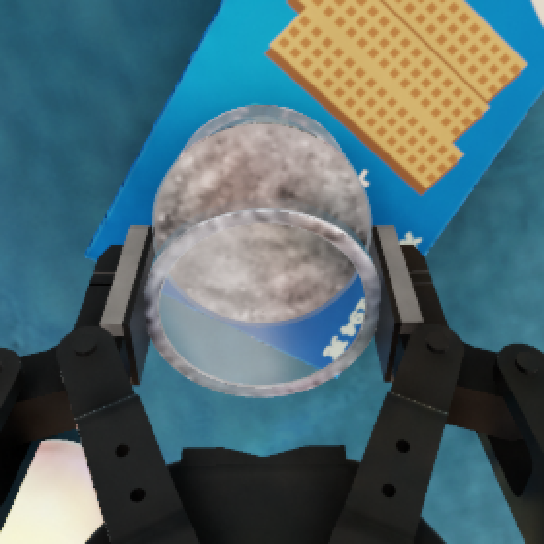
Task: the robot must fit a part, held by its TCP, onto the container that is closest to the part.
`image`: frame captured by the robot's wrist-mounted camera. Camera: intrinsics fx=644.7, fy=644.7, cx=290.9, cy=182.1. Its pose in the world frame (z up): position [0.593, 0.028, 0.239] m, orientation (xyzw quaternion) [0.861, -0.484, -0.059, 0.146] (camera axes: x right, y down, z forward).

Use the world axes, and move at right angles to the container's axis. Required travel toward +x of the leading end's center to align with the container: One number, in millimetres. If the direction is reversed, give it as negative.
13.7
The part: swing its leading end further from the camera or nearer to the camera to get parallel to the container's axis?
Further
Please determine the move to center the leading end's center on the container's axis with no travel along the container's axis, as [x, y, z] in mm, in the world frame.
[13.7, 8.5, 0.0]
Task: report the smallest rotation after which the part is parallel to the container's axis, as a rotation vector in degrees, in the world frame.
[-6, 8, 0]
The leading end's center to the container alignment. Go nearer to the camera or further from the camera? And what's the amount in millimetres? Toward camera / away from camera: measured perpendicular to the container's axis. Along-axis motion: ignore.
16.1 mm nearer
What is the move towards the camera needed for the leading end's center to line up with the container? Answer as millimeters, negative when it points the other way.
16.1
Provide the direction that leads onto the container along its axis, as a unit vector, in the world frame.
[0.00, 0.00, -1.00]
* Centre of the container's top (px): (262, 228)
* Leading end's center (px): (263, 296)
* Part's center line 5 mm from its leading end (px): (263, 309)
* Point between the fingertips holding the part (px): (263, 253)
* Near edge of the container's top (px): (263, 120)
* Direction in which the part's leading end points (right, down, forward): [-0.06, -0.48, 0.88]
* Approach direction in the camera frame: [-0.04, -0.31, 0.95]
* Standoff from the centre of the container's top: 8.0 mm
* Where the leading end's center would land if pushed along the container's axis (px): (263, 283)
